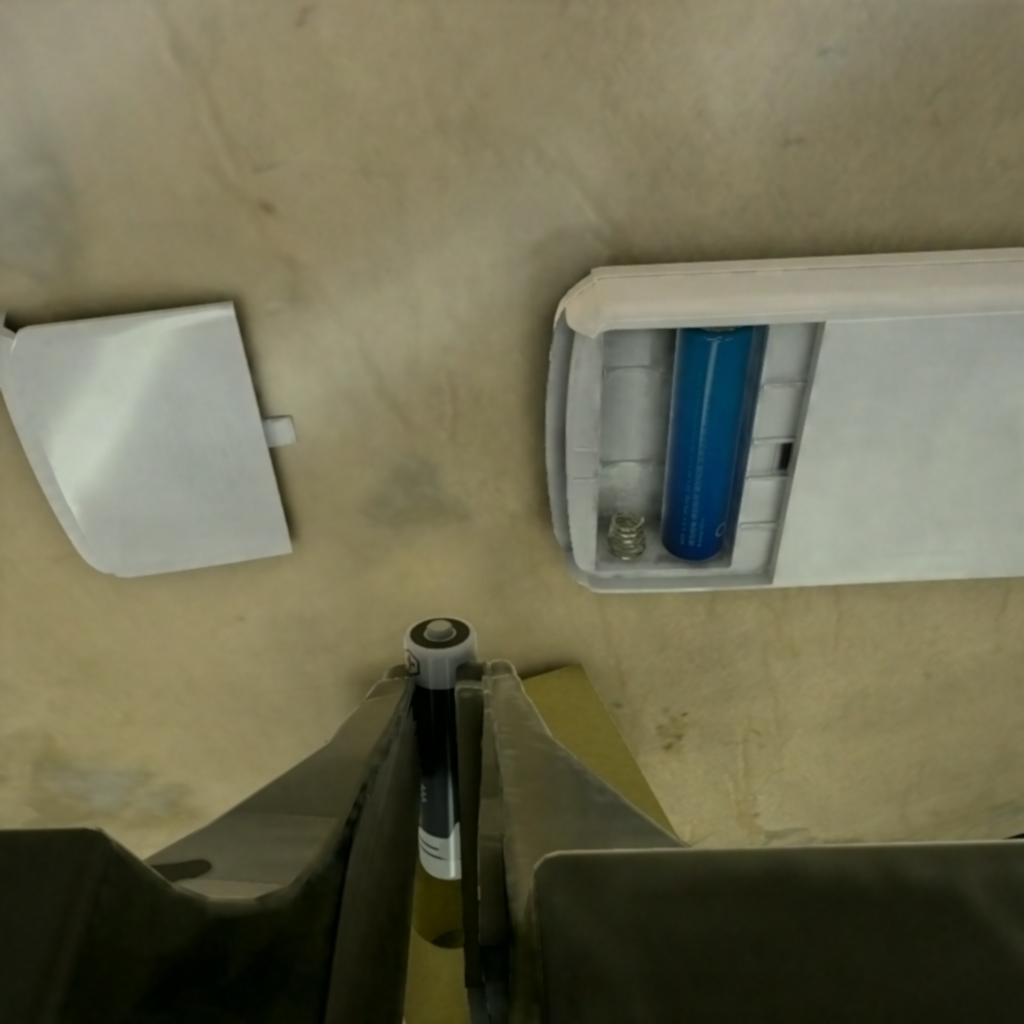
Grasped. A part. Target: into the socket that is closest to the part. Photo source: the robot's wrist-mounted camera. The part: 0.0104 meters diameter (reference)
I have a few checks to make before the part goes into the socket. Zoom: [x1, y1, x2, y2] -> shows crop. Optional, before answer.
[290, 654, 660, 1024]
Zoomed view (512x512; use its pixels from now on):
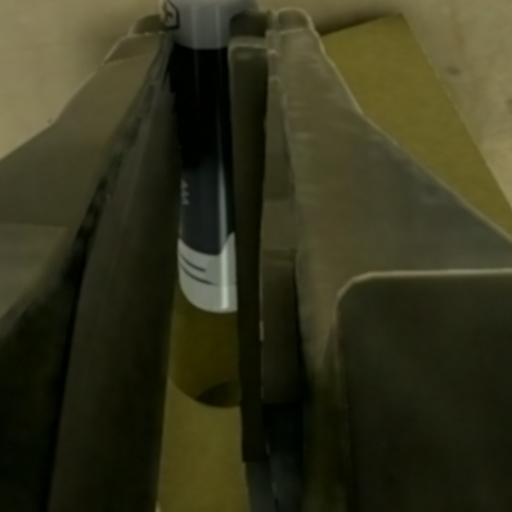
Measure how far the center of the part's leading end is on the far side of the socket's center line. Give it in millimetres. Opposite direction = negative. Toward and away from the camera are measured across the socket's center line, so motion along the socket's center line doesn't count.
4.6
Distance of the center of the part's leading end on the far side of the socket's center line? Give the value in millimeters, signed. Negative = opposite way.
4.6
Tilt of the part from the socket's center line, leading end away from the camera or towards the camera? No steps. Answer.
Towards
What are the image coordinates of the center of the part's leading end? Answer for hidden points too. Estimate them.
[225, 281]
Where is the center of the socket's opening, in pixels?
[228, 341]
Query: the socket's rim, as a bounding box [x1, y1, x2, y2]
[161, 280, 294, 407]
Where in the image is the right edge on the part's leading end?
[269, 277]
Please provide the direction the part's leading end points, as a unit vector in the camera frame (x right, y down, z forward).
[0.02, 0.91, 0.41]
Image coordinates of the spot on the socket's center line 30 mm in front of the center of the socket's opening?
[216, 199]
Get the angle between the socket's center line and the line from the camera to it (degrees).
27
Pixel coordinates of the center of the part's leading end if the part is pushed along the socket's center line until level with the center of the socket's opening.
[227, 304]
